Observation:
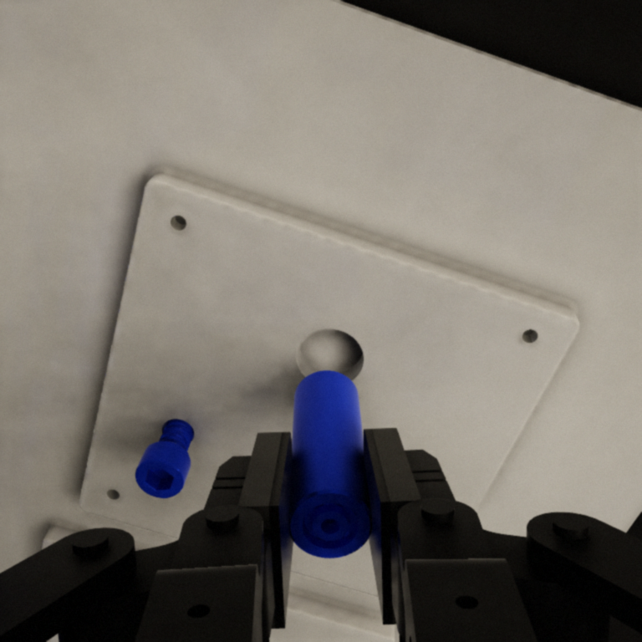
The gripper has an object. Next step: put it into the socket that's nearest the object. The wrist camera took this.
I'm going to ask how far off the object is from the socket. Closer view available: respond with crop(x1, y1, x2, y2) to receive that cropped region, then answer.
crop(180, 270, 520, 610)
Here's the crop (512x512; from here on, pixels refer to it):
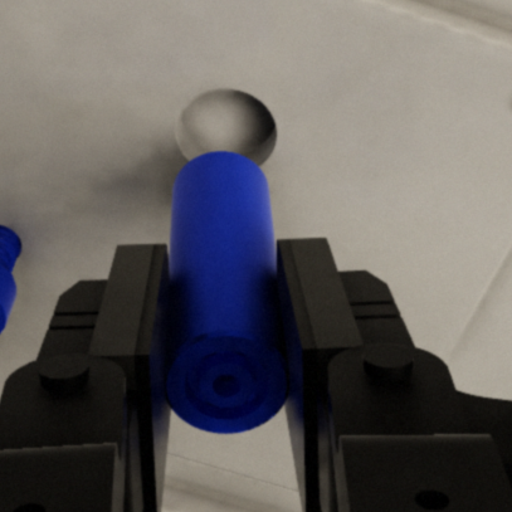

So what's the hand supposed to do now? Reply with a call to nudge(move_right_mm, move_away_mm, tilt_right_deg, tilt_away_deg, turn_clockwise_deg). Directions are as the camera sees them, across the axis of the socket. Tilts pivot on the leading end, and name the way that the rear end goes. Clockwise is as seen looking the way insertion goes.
nudge(-0.4, -5.4, -4, 5, 0)

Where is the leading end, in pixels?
x=220, y=193

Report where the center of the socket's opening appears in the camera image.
x=225, y=133

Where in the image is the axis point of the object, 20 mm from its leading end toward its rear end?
x=222, y=258

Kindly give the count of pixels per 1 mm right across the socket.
5.8

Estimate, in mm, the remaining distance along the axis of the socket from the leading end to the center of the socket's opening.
10.1 mm

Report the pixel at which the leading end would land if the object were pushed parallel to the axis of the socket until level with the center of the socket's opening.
x=224, y=160
